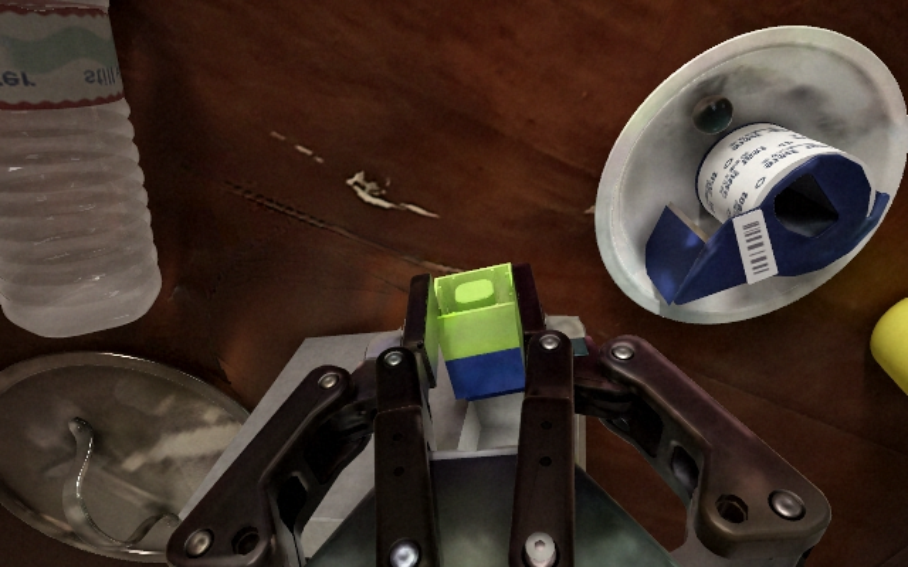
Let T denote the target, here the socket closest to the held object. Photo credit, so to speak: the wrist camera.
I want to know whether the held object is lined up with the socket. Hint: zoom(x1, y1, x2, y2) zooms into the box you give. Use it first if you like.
zoom(400, 240, 640, 480)
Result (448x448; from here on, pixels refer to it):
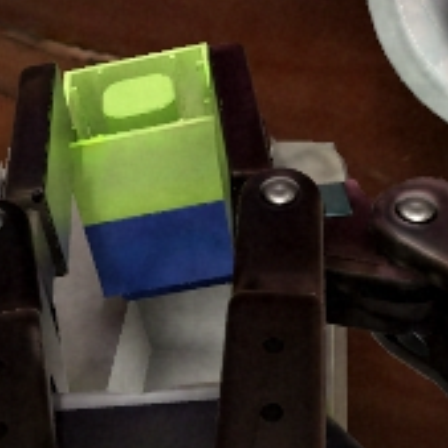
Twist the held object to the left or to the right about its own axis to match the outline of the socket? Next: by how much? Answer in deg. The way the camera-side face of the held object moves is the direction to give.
12 degrees left
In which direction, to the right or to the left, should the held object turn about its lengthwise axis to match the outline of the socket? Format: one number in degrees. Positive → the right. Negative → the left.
-12
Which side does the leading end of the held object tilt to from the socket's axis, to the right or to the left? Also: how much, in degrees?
1 degree left
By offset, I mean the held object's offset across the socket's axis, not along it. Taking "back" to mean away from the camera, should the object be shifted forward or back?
forward
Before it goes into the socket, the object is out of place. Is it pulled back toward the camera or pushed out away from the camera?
Pushed out
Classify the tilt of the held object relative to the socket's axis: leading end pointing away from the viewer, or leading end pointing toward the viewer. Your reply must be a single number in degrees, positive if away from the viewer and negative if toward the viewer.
-1
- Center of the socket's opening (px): (195, 342)
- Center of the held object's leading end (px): (177, 253)
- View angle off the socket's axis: 46 degrees
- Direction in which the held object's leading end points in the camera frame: [0.23, 0.86, 0.46]
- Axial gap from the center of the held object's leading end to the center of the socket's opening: 8.6 mm
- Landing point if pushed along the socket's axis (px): (184, 282)
